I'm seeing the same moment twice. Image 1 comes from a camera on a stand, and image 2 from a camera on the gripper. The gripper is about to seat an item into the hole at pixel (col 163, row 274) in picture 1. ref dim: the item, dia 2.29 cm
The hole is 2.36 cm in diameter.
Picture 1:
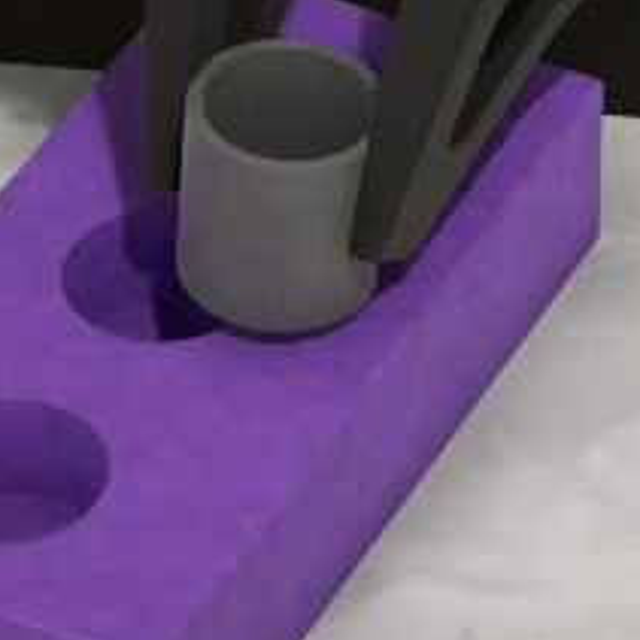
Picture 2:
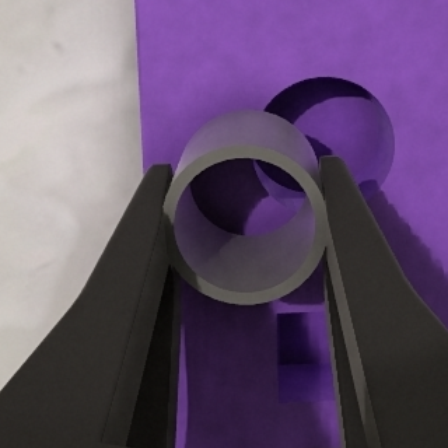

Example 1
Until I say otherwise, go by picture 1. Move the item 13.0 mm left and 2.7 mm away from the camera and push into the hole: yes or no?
No. Tilt the item's rear end 4° left, pivoting on its leading end. Then make that move, and slide it straight in.

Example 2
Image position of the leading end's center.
(276, 264)

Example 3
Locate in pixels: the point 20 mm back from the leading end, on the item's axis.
(287, 131)

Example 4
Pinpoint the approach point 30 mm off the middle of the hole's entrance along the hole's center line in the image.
(155, 69)

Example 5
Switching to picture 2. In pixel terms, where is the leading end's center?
(248, 179)

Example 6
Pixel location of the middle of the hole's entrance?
(323, 147)

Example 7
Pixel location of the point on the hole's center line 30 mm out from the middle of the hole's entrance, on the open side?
(353, 198)

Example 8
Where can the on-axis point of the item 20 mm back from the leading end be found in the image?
(245, 217)

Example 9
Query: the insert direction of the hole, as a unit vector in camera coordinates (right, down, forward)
[-0.02, -0.20, 0.98]

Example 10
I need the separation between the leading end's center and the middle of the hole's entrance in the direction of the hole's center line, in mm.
3.2 mm

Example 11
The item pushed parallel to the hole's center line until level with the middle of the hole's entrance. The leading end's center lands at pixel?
(247, 173)

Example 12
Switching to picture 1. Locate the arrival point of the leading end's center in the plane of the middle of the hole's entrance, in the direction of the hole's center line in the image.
(277, 285)

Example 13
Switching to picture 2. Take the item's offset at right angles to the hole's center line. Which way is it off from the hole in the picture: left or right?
Left

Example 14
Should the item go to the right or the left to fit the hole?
It should go to the right.

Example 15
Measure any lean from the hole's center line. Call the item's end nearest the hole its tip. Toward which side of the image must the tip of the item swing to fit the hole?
Left

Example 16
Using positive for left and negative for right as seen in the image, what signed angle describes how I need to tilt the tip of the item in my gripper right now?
5°
